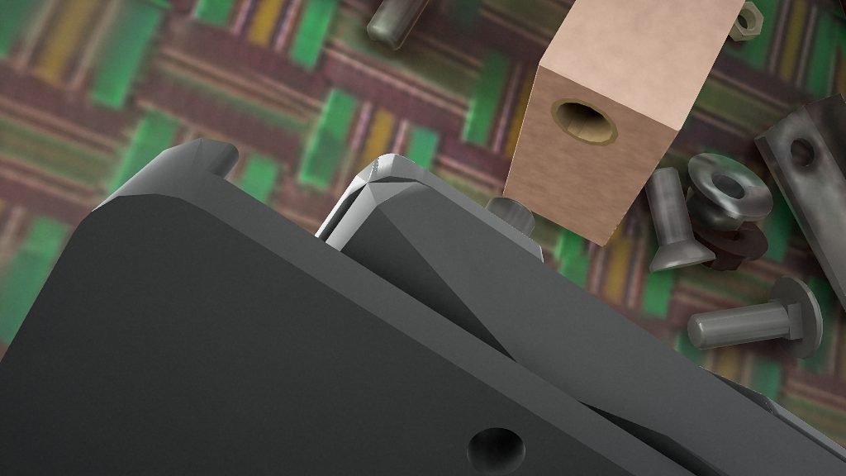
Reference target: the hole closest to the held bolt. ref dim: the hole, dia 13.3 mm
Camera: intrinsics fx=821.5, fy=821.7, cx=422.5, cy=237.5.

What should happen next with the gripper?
Shift the held bolt 3.8 mm to the right and 7.4 mm away from the viewer. Then slide it straight in.
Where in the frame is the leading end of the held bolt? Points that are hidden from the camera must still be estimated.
x=514, y=208
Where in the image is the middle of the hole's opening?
x=583, y=122
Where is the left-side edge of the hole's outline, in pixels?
x=556, y=108
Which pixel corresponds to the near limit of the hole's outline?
x=592, y=108
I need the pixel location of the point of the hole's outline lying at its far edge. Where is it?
x=575, y=136
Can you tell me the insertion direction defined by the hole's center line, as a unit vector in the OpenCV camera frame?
[0.49, -0.81, 0.32]
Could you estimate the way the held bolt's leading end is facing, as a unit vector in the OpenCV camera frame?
[0.49, -0.81, 0.32]
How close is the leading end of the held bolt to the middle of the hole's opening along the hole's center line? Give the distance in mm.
29.1 mm
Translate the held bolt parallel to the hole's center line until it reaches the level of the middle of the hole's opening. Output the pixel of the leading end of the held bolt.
x=577, y=98
